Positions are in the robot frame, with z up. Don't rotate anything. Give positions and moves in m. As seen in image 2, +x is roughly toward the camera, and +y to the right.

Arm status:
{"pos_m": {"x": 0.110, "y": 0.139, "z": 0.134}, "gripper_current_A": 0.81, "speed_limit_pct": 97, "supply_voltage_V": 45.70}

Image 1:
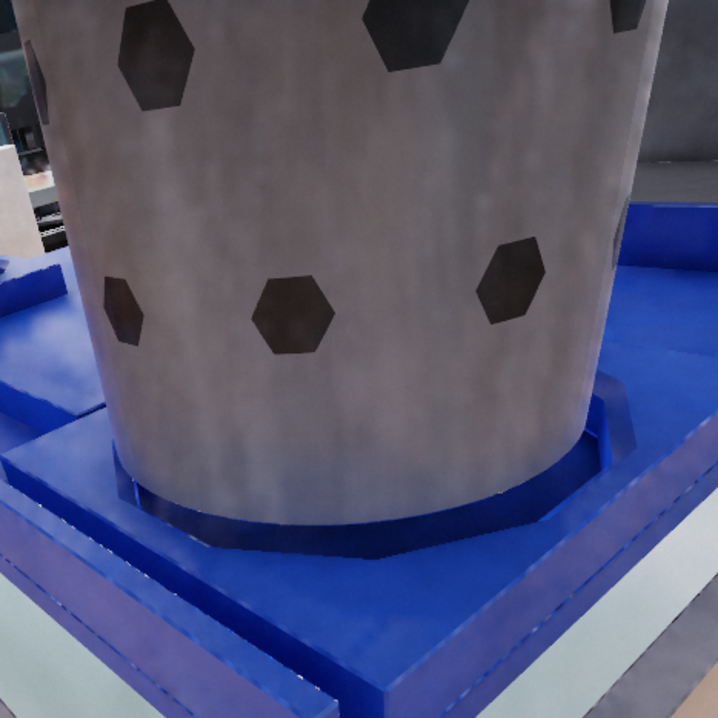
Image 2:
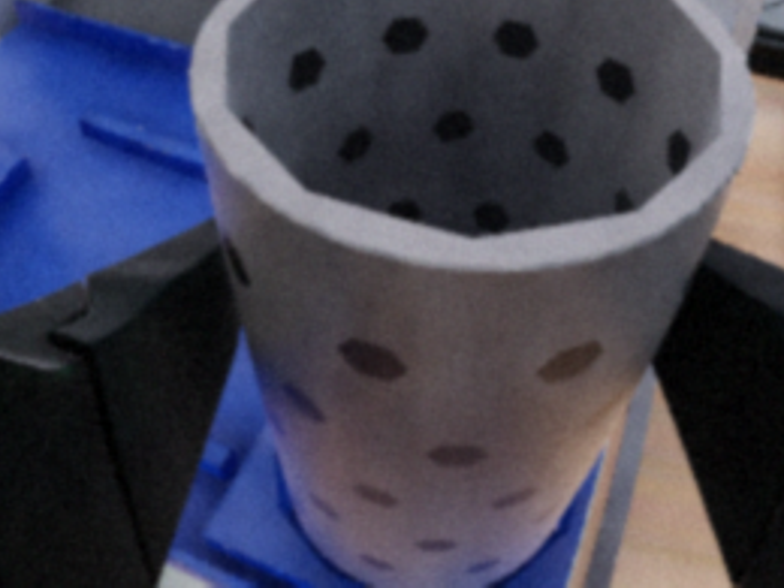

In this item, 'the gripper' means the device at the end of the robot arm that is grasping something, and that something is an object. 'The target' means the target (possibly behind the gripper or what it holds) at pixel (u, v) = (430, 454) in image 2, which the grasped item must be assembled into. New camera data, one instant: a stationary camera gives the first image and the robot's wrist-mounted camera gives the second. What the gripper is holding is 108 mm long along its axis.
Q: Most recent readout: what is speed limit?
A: 97%
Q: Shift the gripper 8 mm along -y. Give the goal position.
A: {"x": 0.110, "y": 0.131, "z": 0.134}
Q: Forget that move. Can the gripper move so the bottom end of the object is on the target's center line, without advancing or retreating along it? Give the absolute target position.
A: {"x": 0.106, "y": 0.139, "z": 0.134}
